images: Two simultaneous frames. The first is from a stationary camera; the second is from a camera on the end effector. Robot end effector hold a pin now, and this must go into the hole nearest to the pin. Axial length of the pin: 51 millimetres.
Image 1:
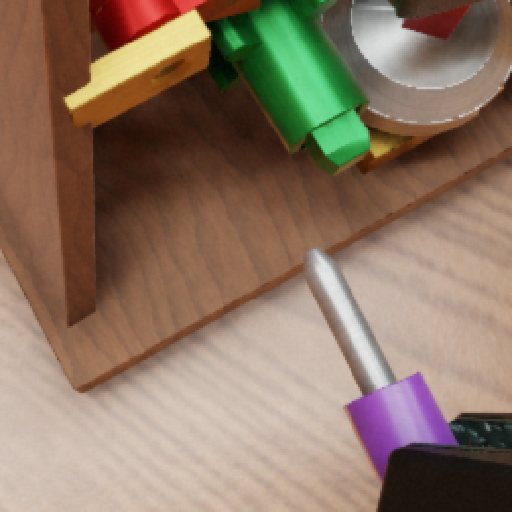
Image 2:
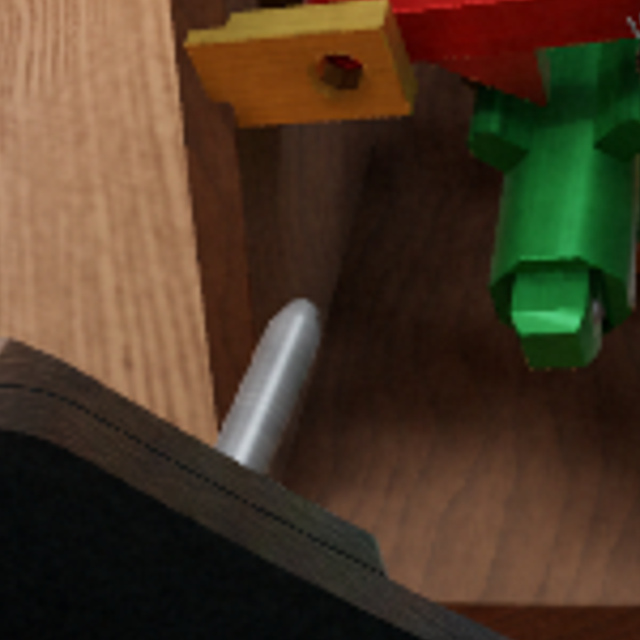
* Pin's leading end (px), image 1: (310, 250)
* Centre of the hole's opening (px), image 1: (171, 72)
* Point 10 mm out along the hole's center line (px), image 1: (199, 118)
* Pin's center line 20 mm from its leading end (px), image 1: (366, 360)
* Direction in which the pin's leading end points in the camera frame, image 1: [-0.39, -0.87, 0.30]
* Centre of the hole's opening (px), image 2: (339, 77)
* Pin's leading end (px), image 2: (305, 306)
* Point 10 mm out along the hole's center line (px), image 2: (324, 129)
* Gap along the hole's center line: 40 mm
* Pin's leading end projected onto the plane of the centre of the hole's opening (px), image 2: (369, 68)
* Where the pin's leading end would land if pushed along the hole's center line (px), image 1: (193, 58)
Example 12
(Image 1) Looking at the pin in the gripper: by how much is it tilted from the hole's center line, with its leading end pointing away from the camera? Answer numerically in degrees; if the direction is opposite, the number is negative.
3
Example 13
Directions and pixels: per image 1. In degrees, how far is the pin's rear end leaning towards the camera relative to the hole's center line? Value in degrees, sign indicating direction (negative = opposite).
3
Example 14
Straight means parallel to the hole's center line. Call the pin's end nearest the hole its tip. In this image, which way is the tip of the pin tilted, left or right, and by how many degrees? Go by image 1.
Right, 5 degrees
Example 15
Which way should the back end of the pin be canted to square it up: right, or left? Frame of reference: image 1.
It should be canted right.
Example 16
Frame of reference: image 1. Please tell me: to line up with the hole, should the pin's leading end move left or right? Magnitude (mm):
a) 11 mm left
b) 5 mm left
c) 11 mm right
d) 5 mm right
b
